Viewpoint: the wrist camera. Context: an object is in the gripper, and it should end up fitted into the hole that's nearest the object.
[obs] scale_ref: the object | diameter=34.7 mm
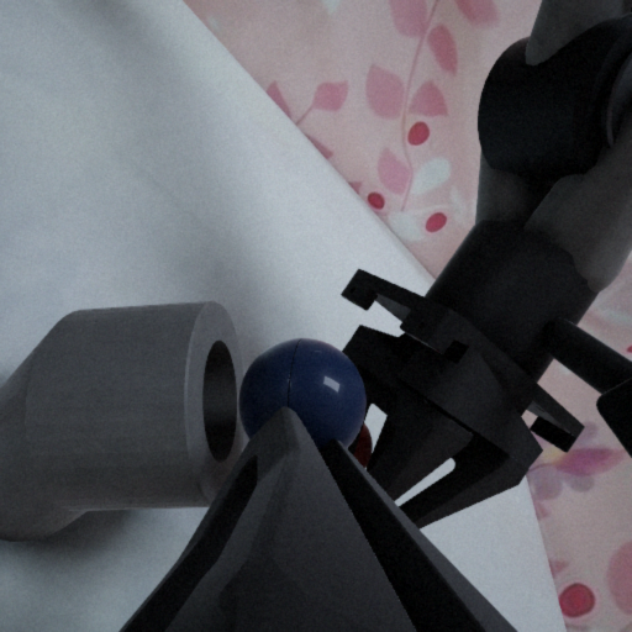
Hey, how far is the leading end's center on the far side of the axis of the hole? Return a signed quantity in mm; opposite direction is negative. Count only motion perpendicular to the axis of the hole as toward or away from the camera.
-6.3
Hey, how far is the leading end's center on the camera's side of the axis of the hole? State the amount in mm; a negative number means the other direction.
6.3
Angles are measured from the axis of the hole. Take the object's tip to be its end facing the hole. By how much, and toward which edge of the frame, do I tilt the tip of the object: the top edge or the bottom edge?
5° toward the bottom edge
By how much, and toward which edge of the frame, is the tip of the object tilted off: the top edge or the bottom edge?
5° toward the top edge
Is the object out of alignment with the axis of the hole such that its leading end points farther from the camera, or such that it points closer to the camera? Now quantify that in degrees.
farther, 5 degrees
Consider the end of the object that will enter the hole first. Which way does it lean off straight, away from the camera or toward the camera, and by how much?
Away from the camera, 5°
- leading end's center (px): (242, 398)
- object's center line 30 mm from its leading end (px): (348, 402)
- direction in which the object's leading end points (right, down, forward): [-0.98, 0.00, 0.18]
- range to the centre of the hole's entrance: 14.8 cm
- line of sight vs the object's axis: 71 degrees
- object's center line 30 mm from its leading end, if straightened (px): (348, 393)
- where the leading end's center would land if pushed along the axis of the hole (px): (215, 400)
